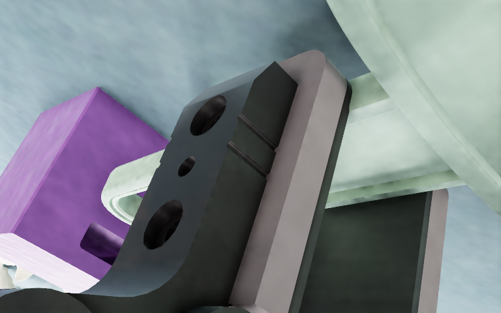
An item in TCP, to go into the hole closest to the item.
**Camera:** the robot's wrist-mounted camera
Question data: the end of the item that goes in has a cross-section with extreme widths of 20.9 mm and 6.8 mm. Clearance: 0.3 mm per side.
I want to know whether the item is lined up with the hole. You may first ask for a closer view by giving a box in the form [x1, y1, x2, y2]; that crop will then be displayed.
[0, 83, 230, 313]
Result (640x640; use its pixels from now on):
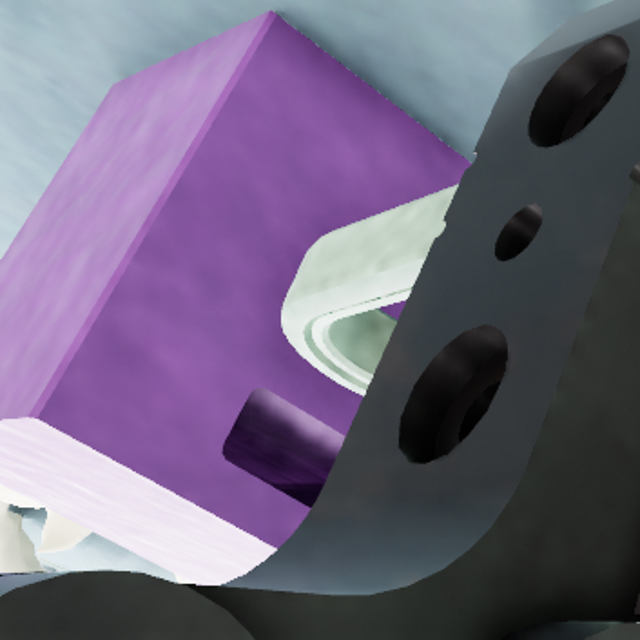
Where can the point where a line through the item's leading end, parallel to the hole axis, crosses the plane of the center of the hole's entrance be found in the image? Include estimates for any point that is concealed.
(253, 357)
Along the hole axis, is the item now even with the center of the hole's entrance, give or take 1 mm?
No
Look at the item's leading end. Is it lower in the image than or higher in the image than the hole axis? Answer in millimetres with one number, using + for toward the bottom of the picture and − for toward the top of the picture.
-11
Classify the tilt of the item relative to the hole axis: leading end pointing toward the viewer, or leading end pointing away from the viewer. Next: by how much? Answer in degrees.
Toward, 4°
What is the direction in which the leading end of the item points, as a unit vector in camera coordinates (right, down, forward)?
[-0.71, 0.21, 0.67]
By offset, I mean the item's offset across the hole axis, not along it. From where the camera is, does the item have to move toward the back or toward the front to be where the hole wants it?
back
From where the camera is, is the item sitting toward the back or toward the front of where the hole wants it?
front
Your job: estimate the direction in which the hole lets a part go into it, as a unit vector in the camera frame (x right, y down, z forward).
[-0.67, 0.13, 0.73]
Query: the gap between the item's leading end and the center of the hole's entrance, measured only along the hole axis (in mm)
16 mm
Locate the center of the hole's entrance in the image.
(329, 472)
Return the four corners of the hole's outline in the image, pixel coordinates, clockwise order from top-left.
(256, 382), (431, 488), (399, 558), (217, 455)
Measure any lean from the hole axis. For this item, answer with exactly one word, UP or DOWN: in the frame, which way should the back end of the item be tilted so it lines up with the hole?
DOWN
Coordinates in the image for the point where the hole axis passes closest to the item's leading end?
(423, 472)
